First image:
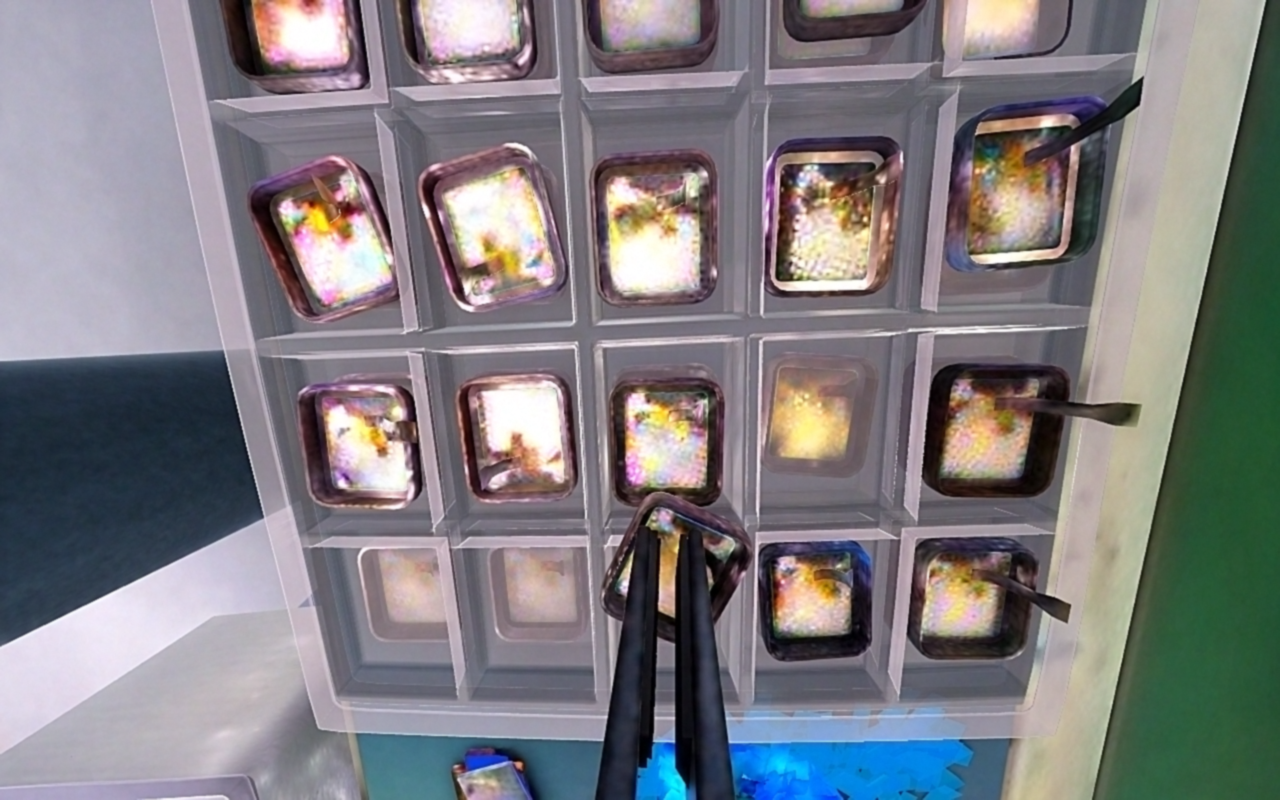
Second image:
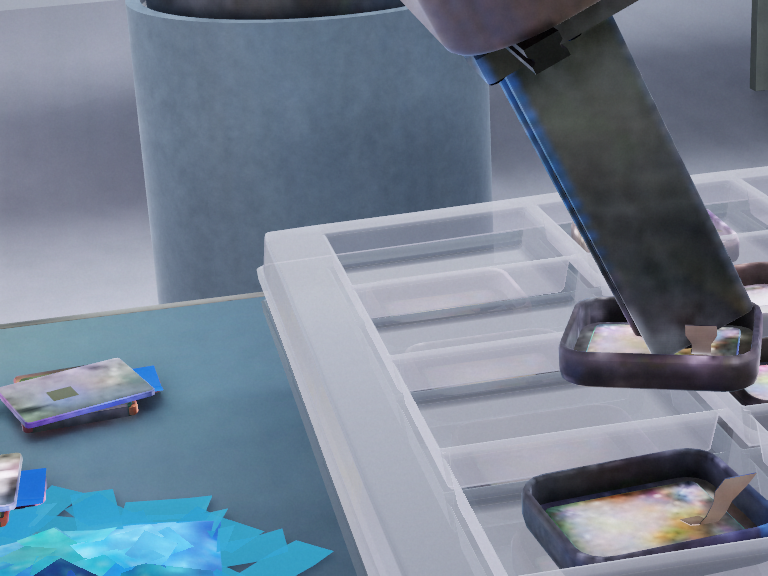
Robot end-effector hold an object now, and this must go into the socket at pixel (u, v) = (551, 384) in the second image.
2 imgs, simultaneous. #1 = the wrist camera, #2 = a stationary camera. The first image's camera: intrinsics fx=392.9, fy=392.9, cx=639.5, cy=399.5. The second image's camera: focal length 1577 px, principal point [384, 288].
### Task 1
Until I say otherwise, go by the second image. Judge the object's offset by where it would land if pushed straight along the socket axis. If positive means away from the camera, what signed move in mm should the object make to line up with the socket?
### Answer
-8.8 mm

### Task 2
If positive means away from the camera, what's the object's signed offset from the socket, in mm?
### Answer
+8.8 mm

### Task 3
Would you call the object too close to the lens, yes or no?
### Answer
No

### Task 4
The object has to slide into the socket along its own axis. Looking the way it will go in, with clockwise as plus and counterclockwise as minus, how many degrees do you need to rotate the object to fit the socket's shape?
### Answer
-26°

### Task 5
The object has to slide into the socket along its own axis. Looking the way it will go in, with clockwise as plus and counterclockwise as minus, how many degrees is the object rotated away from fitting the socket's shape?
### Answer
+26°

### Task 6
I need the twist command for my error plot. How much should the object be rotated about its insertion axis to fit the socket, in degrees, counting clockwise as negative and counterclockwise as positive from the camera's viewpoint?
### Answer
26°

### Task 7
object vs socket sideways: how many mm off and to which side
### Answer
26.5 mm, right

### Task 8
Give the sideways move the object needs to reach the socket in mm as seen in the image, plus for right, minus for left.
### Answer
-26.5 mm

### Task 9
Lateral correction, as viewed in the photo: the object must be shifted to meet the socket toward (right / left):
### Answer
Left
